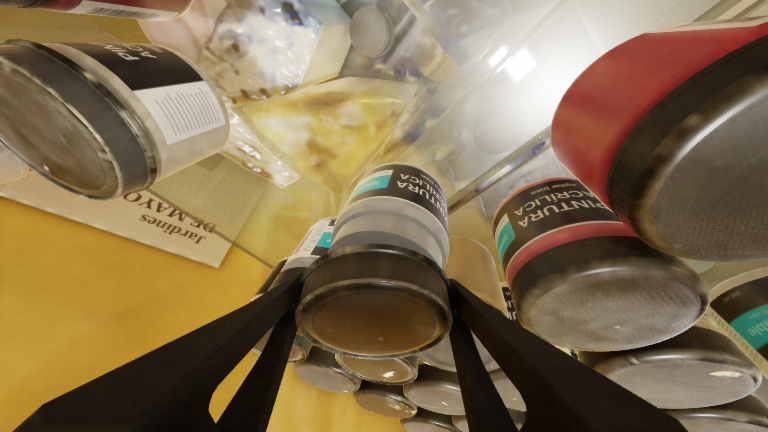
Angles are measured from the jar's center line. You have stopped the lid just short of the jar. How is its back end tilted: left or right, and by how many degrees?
Right, 10°

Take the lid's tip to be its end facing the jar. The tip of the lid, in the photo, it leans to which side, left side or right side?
left

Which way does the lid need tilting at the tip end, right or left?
Right
